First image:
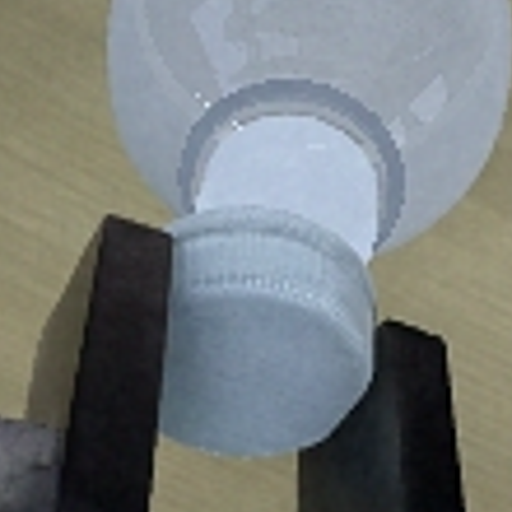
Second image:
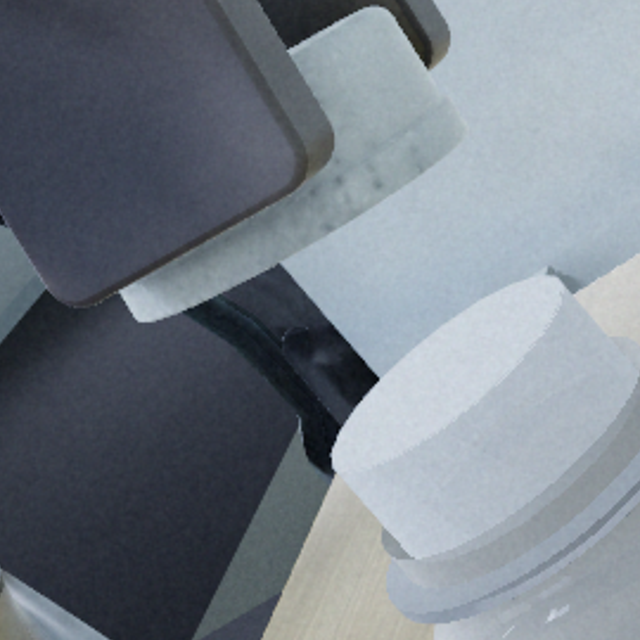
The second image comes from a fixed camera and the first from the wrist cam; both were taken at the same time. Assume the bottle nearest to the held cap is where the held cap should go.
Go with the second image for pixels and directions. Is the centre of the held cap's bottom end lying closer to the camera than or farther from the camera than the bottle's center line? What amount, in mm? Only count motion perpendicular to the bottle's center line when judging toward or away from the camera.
Closer, 2.8 mm
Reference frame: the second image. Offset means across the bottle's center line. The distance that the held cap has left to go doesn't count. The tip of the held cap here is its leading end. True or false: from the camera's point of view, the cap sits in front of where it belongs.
True
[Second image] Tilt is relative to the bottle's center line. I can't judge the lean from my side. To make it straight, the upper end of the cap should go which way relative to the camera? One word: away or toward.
toward
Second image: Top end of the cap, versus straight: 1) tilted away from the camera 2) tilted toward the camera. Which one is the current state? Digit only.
1
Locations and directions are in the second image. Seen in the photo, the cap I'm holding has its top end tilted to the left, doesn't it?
No
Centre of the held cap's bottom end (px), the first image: (247, 300)
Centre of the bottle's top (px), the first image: (284, 230)
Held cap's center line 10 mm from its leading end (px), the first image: (243, 370)
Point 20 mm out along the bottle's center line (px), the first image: (269, 330)
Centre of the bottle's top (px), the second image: (443, 371)
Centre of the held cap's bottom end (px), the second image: (301, 226)
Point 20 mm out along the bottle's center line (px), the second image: (270, 174)
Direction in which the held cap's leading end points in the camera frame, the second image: [0.51, 0.86, 0.01]
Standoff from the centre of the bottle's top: 16.0 mm
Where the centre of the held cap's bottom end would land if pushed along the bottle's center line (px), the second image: (441, 386)
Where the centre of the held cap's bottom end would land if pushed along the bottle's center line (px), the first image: (261, 223)
